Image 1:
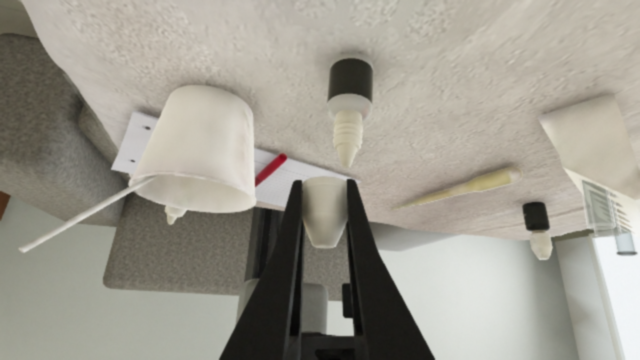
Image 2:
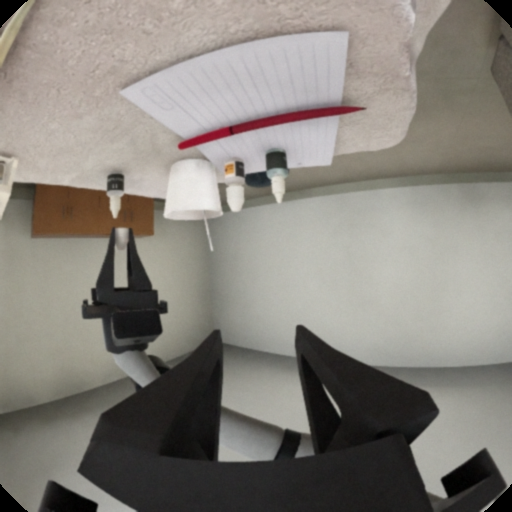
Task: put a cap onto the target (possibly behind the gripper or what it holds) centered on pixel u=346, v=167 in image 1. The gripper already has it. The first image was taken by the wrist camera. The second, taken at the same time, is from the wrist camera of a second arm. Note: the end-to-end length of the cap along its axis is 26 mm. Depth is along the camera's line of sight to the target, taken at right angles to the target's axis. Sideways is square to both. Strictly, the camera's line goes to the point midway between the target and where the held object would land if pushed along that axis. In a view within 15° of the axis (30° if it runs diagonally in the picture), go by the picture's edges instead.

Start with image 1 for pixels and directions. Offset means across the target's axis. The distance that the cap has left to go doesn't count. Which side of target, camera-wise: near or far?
Near.
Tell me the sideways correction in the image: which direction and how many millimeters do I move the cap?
Right, 8.7 mm
